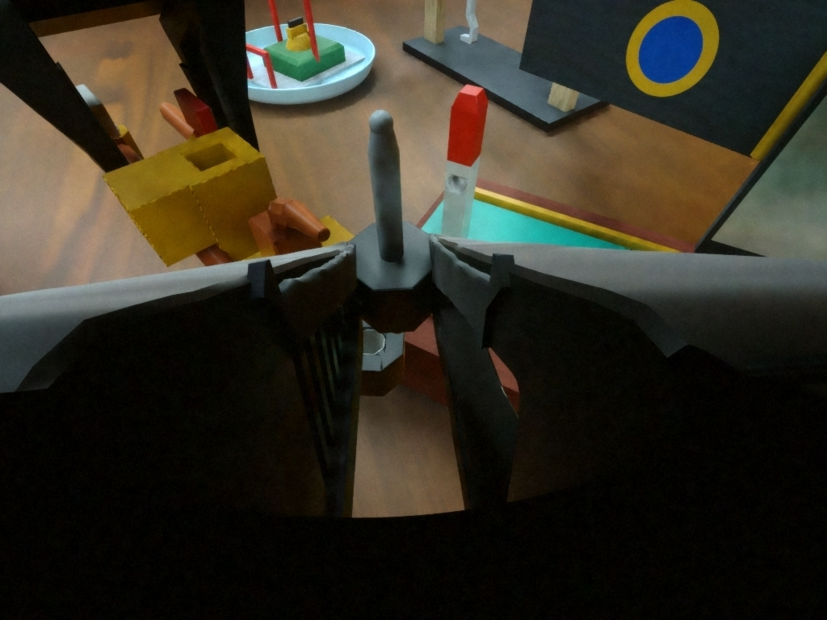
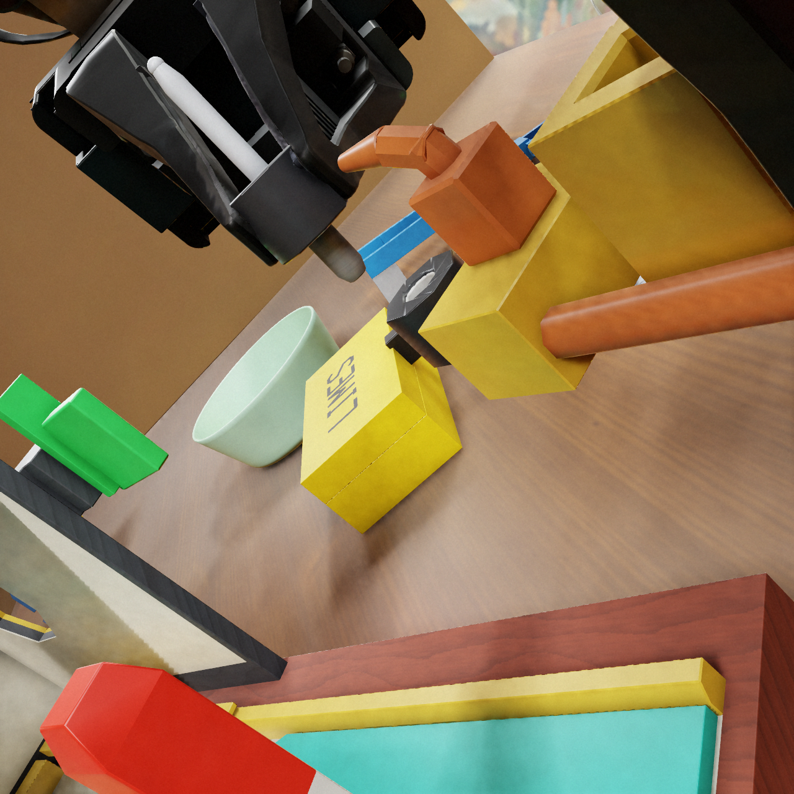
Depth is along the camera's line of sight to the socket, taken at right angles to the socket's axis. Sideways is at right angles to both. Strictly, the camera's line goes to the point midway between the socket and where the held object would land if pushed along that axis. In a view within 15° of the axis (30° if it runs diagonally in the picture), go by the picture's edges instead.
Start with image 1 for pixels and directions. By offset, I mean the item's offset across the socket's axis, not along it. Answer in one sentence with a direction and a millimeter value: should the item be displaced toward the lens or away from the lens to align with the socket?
It should be displaced 3.0 mm away from the lens.
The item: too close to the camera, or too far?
Too close
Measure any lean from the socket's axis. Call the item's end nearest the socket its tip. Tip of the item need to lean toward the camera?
Yes
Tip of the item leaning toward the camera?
No
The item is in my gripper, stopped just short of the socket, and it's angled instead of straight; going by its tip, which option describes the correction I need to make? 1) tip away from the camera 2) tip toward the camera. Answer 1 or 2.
2
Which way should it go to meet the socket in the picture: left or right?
Left
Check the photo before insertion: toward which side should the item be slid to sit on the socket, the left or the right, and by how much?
The left, 8.1 mm
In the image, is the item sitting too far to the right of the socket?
Yes
